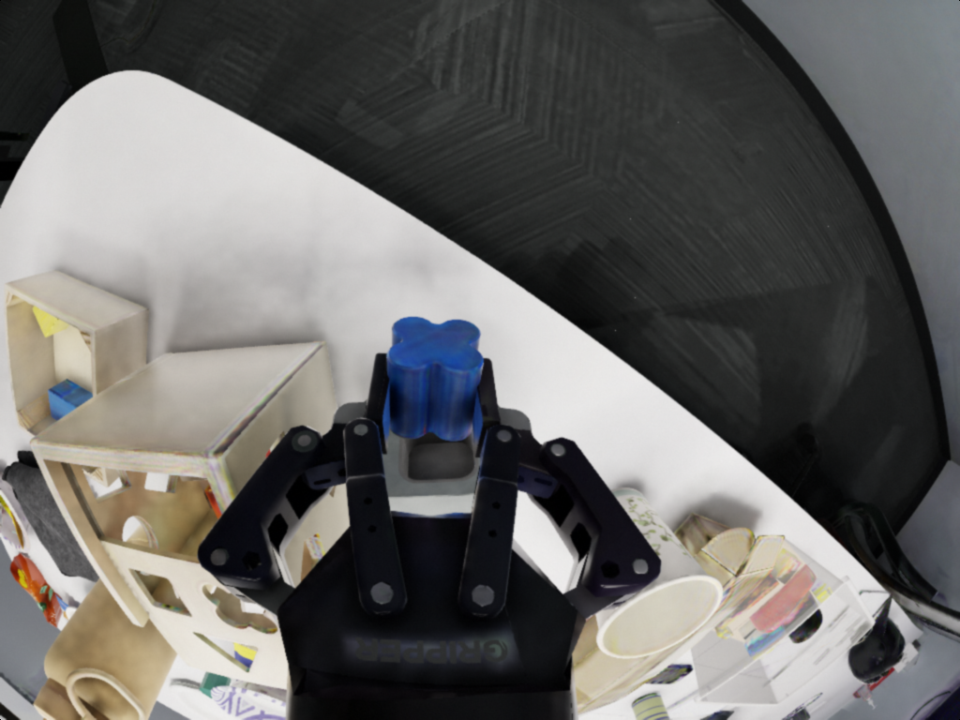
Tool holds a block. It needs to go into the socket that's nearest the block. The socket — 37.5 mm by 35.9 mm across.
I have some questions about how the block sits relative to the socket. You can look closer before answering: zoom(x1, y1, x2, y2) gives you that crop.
zoom(300, 310, 510, 520)
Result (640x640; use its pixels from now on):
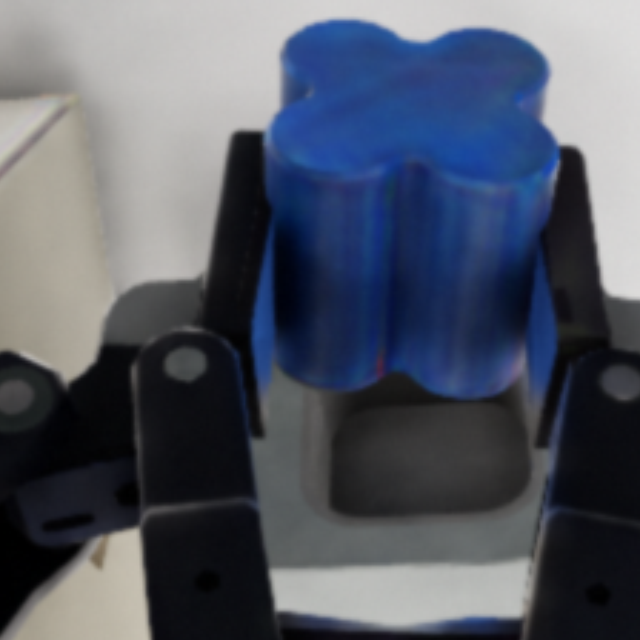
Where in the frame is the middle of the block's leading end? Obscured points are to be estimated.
(398, 311)
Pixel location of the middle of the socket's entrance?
(419, 424)
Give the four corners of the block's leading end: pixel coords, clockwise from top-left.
(287, 225), (516, 238), (526, 405), (265, 392)
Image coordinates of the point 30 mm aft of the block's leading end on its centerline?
(408, 153)
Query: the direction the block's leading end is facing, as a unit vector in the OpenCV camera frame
[-0.12, 0.78, 0.61]
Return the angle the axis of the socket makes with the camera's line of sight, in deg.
34°
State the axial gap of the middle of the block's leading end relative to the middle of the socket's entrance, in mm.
34.3 mm
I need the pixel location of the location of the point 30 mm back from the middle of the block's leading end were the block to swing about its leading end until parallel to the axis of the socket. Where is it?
(376, 169)
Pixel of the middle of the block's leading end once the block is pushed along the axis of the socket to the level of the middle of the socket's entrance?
(419, 435)
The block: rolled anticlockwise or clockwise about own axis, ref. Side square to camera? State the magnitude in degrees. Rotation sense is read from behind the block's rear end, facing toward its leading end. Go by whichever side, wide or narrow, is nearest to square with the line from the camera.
anticlockwise, 1°
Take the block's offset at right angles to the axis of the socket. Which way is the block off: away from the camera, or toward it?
toward
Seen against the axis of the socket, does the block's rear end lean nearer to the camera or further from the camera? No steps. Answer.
further
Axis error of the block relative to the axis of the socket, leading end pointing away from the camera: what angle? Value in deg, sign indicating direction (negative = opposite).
-5
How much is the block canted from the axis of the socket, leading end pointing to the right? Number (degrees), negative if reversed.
-9
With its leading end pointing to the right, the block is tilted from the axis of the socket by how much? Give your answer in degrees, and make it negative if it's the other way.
-9
